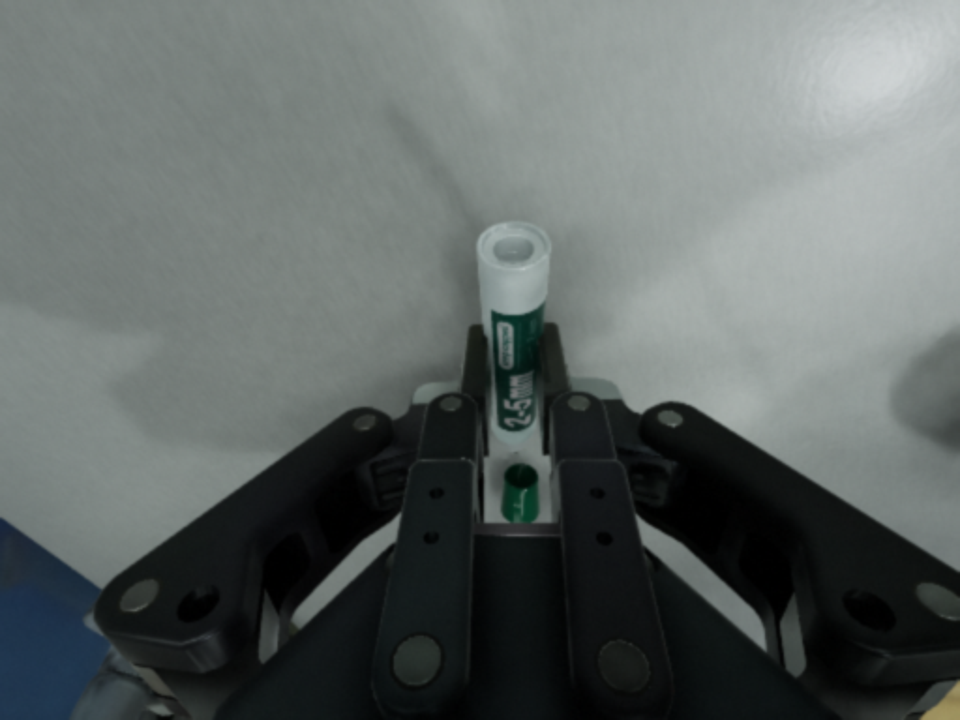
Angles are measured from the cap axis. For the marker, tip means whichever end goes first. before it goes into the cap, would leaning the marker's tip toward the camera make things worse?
no
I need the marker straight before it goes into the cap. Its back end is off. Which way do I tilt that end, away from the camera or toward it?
Away from the camera.
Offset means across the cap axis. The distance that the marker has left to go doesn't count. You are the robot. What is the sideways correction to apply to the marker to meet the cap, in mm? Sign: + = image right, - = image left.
+2.7 mm
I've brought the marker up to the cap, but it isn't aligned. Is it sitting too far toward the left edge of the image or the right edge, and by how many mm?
The left edge, 2.7 mm
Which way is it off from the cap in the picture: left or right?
Left
